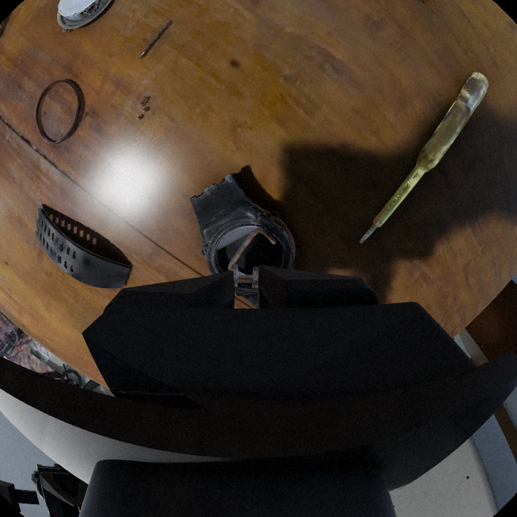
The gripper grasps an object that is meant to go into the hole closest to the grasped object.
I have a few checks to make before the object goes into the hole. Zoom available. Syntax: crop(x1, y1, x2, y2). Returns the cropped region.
crop(150, 190, 300, 340)
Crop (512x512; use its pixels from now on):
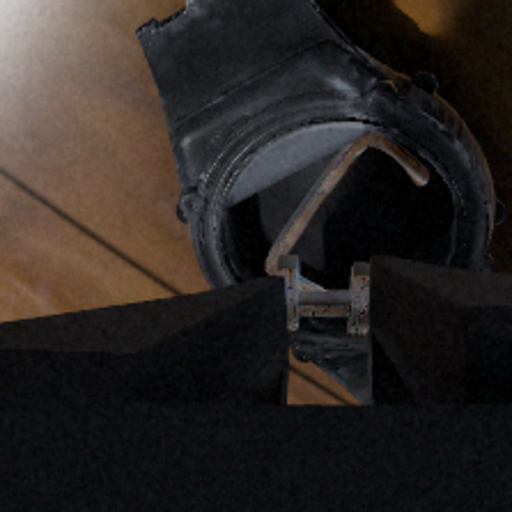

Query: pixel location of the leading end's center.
(324, 289)

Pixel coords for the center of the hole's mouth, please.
(340, 238)

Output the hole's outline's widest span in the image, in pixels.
238

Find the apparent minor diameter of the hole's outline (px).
206

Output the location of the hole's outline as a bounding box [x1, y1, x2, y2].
[221, 127, 458, 334]

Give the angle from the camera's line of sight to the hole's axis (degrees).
30

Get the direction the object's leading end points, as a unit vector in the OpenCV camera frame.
[-0.03, -0.60, 0.80]

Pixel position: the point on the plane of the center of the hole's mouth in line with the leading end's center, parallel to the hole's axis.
(325, 276)

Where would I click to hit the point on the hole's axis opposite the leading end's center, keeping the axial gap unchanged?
(340, 251)

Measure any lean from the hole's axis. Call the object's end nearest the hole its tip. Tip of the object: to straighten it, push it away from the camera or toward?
Away

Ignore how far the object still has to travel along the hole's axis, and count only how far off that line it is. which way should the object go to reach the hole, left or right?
right

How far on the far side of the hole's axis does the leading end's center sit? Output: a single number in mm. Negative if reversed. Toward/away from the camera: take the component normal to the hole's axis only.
6.8

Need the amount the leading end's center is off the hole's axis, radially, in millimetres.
7.1
